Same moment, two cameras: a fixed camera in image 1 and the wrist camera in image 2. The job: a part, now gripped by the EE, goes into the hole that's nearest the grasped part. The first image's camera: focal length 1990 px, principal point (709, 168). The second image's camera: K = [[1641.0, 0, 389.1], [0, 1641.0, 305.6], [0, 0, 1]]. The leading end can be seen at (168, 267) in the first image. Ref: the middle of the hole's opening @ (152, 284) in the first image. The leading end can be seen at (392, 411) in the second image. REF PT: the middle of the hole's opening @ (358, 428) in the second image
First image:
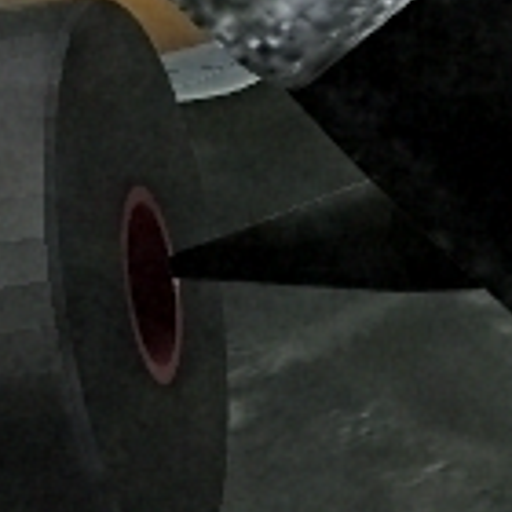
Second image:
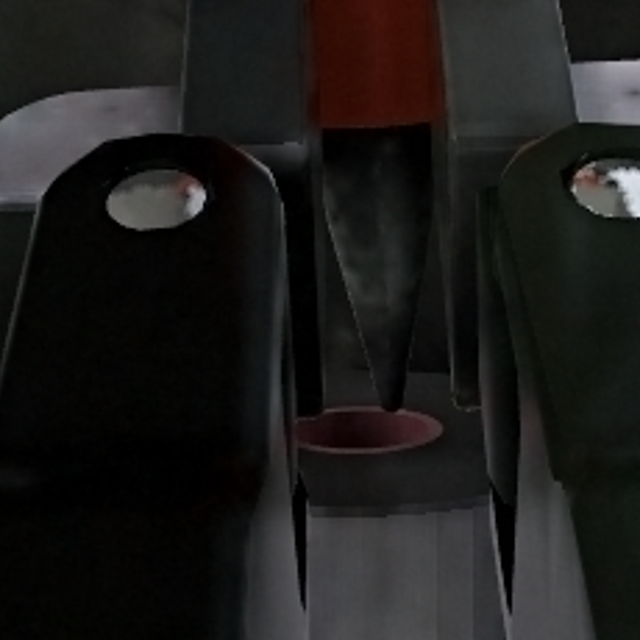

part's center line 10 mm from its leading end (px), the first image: (323, 243)
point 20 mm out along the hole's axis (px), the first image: (453, 240)
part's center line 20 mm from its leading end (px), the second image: (376, 150)
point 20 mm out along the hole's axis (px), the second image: (355, 174)
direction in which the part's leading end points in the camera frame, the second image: [0.06, 0.98, 0.19]
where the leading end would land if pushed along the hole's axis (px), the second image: (392, 436)
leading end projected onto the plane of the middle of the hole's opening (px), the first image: (137, 271)
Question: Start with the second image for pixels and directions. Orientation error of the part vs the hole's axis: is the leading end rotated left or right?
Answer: right
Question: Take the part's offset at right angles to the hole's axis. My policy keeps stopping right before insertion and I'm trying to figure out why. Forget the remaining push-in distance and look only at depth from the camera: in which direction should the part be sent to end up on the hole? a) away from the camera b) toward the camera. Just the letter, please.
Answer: a
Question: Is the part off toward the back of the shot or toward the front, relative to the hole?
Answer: Toward the front
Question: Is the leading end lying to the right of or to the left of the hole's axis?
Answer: right
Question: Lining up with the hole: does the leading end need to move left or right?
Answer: left
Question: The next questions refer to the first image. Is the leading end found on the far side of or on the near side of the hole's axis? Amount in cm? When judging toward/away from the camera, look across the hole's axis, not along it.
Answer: 0.33 cm to the near side
